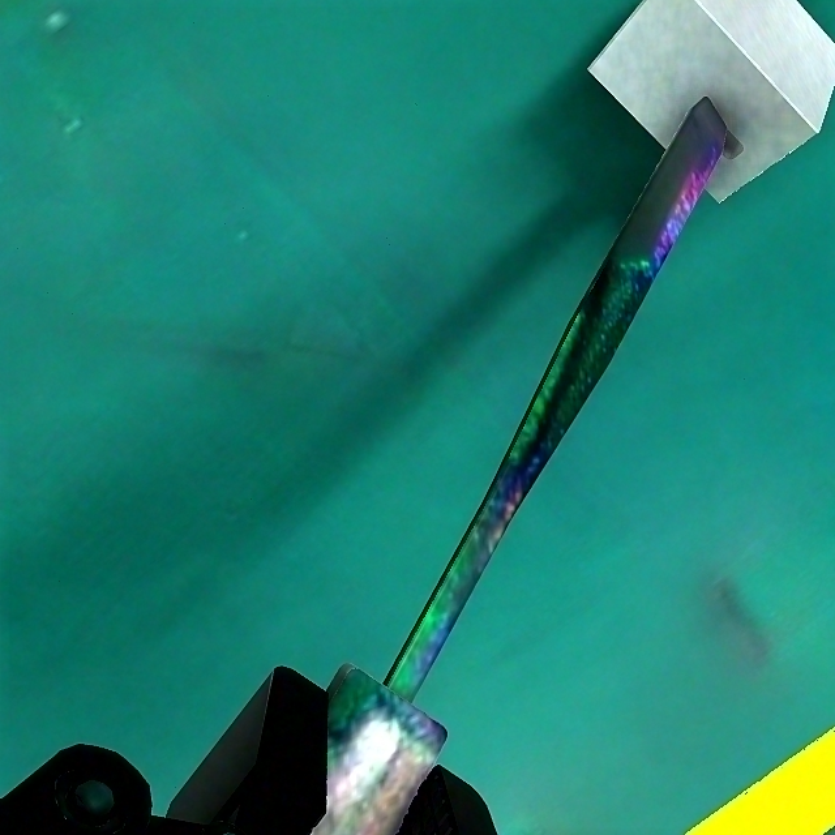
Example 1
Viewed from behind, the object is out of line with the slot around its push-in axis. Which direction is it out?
Clockwise
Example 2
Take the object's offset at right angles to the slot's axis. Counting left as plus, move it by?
-2.6 mm
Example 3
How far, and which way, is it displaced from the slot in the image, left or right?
2.6 mm left
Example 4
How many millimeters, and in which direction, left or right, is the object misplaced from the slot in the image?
2.6 mm, left
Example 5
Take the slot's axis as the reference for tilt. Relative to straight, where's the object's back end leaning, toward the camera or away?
It's leaning away from the camera.
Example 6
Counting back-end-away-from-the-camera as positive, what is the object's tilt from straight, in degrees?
3.7 degrees
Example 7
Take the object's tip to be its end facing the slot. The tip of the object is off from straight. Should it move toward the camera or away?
away
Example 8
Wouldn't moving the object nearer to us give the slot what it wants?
No
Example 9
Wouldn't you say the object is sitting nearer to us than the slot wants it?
Yes
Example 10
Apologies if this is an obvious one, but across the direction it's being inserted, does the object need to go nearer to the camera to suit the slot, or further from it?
further
